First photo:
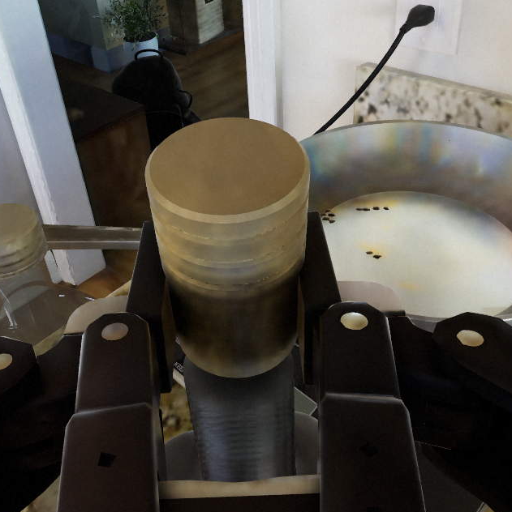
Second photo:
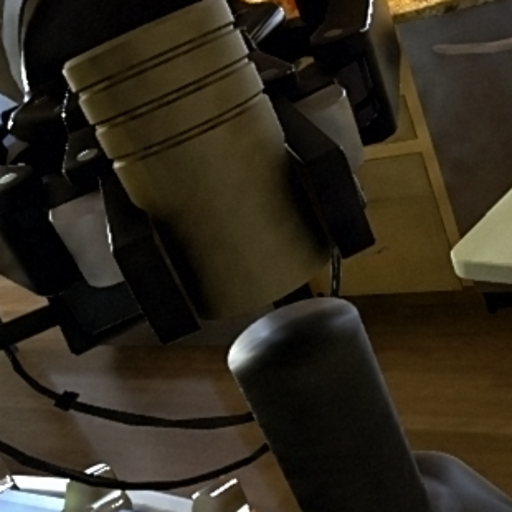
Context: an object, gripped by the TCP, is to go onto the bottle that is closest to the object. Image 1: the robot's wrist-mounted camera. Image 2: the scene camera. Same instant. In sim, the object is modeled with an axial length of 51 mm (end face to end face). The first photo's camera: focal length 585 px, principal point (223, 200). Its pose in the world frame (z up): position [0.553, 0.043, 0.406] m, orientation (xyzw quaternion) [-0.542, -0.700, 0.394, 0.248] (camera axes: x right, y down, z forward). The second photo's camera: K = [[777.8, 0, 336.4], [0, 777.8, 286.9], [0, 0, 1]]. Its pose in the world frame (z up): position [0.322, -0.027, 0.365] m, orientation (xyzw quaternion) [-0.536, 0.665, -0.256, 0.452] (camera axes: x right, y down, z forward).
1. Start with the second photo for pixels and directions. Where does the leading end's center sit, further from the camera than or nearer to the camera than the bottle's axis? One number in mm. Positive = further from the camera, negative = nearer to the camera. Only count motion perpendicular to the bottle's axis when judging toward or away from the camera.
-0.5
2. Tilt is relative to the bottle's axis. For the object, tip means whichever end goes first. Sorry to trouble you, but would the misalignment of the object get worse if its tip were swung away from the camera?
No
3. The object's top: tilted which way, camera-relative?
Away from the camera.
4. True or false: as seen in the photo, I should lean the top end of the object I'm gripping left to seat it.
False
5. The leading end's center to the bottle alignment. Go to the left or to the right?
Right
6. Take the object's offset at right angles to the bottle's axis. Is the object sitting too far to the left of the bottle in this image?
Yes
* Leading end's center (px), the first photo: (237, 323)
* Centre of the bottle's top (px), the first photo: (237, 364)
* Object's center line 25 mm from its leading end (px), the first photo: (232, 255)
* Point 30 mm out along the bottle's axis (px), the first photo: (229, 278)
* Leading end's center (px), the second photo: (263, 280)
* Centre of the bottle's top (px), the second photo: (292, 337)
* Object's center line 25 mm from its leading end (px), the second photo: (207, 165)
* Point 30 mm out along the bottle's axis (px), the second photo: (237, 211)
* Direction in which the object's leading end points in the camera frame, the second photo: [0.39, 0.86, 0.34]
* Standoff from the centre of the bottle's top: 14.7 mm
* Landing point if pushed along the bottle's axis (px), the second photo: (289, 339)
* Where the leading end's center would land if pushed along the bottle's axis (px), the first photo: (241, 363)
